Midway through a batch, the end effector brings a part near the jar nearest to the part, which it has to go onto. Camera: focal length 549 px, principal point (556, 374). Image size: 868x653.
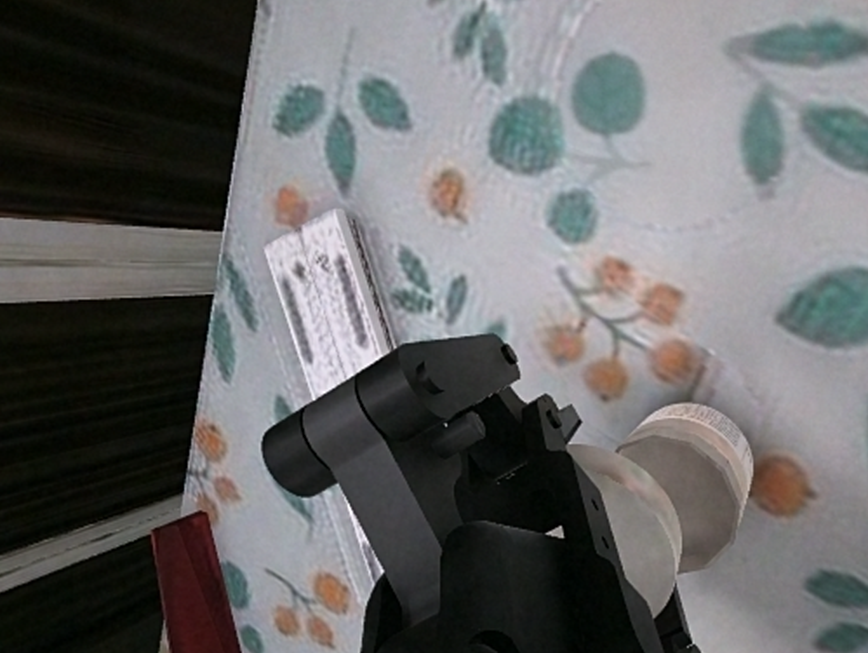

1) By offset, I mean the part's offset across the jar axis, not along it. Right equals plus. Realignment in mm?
16 mm
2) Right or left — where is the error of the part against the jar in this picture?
Left
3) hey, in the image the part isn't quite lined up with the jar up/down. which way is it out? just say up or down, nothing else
up
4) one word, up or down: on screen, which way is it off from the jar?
up
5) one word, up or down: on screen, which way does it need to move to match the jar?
down
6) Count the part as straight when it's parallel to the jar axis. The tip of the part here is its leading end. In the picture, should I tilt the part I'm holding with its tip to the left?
No
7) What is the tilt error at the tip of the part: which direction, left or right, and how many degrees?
Left, 6°
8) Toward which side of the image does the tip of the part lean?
Left
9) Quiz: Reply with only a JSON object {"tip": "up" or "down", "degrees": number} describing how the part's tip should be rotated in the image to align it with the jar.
{"tip": "down", "degrees": 8}
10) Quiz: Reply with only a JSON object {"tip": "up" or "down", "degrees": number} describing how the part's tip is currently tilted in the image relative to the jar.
{"tip": "up", "degrees": 8}
